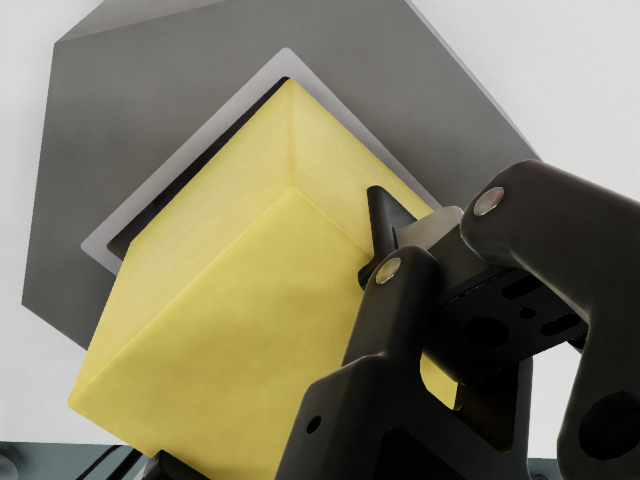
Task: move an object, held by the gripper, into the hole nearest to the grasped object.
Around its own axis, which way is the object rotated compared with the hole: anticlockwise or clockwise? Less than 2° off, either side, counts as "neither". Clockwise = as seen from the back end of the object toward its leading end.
anticlockwise
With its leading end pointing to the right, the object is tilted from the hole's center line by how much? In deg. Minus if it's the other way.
0
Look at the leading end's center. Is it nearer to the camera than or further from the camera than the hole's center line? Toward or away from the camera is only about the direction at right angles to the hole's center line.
nearer
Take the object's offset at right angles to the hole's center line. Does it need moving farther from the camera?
Yes.
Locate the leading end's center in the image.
(294, 237)
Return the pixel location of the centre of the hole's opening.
(282, 247)
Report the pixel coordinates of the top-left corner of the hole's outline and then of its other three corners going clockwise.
(104, 246), (285, 73), (458, 249), (280, 385)
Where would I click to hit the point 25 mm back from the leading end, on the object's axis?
(295, 289)
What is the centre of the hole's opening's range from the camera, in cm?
18.7 cm
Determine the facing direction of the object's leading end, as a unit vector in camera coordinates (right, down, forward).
[-0.04, -0.48, 0.88]
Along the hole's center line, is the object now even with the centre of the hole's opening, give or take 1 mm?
yes
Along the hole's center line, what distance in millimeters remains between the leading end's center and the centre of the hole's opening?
1 mm
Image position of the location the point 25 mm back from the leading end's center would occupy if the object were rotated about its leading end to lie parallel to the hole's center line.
(294, 290)
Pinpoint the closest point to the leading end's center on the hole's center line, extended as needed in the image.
(282, 249)
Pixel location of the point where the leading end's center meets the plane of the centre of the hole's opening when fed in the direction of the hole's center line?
(294, 236)
